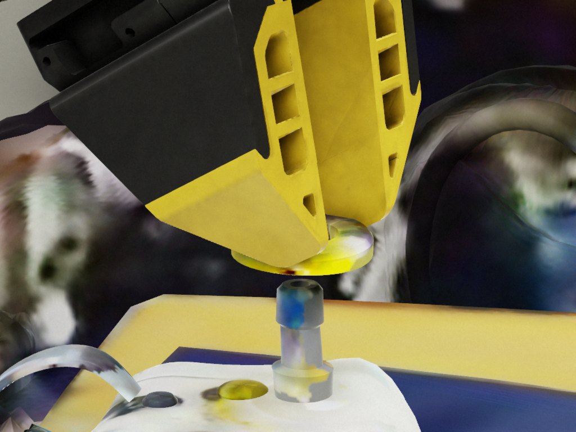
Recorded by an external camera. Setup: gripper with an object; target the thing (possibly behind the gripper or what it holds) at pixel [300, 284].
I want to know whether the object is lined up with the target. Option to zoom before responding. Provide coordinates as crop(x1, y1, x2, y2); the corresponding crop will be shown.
crop(170, 120, 420, 370)
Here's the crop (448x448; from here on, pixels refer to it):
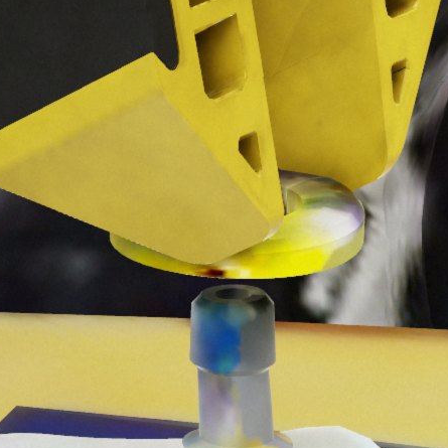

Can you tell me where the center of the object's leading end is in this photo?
(239, 239)

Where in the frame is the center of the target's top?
(233, 293)

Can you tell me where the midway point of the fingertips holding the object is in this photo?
(302, 218)

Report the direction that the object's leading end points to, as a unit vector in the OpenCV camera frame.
[-0.02, 0.96, 0.29]

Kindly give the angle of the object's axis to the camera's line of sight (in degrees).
72 degrees

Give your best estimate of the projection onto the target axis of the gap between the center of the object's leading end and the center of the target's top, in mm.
9.3 mm

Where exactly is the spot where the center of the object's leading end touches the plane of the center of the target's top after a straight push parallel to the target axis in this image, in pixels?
(239, 301)

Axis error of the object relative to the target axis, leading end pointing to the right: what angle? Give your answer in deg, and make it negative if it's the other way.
-1

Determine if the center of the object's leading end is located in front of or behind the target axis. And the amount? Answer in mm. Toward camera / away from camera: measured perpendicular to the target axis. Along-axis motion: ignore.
In front, 3.3 mm

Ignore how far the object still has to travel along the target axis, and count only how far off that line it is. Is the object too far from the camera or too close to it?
Too close to the camera, by 3.3 mm.

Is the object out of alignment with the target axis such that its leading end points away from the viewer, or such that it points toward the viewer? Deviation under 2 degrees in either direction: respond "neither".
neither
